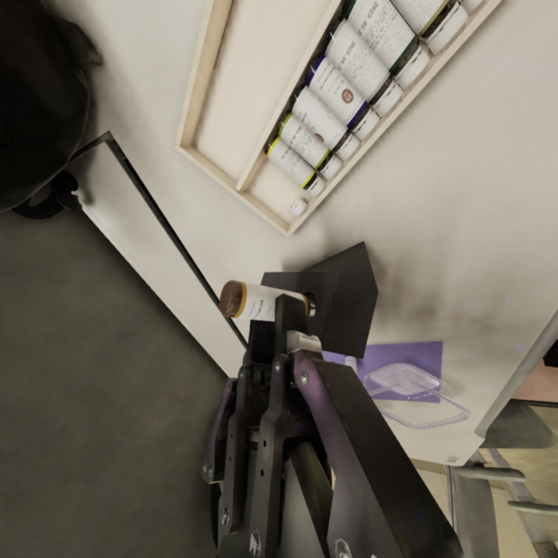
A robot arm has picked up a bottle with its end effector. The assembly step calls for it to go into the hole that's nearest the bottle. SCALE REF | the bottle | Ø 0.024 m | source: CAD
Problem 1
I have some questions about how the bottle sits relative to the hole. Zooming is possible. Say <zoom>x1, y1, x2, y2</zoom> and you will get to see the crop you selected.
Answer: <zoom>190, 200, 400, 410</zoom>
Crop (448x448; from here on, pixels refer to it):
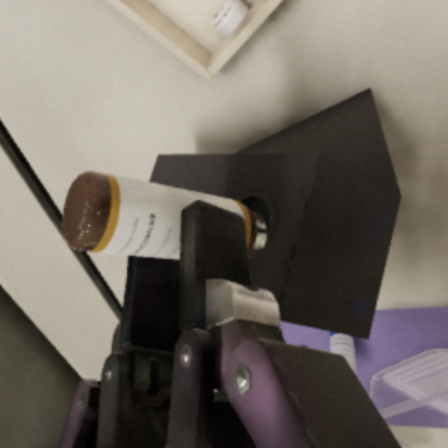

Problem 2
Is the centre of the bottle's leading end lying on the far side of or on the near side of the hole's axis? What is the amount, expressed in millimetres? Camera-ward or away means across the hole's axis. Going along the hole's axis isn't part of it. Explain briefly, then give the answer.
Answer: Leading end at (249, 234), hole at (247, 225)
Gap along the axis ≈ 11.9 mm
Pushed straight in, it lands at (270, 241)
Its miss has a component of 27.1 px to the near side
Scale that way ≈ 1.59 px/mm
Offset = 27.1 / 1.59 = 17.0 mm
Answer: 17.0 mm to the near side

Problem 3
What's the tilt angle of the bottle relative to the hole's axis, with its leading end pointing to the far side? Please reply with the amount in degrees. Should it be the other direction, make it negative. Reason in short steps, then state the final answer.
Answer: Leading end at (249, 234)
50 mm back along its center line: (139, 218)
If it were straight, that would be at (139, 196)
The difference has a component of 5.8 px to the near side
At about 1.28 px/mm, that's 5.8 / 1.28 = 4.5 mm
Its tail end leans asin(4.5 / 50) = 5° that way, so its leading end points to the far side
Answer: 5

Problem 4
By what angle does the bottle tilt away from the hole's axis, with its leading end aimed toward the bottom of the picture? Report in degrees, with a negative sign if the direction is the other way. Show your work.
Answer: Leading end at (249, 234)
50 mm back along its center line: (139, 218)
If it were straight, that would be at (139, 196)
The difference has a component of 19.8 px toward the bottom of the picture
At about 3.07 px/mm, that's 19.8 / 3.07 = 6.4 mm
Its tail end leans asin(6.4 / 50) = 7° that way, so its leading end points toward the top of the picture
Answer: -7

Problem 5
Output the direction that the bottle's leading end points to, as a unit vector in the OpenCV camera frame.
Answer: [0.79, 0.20, 0.58]
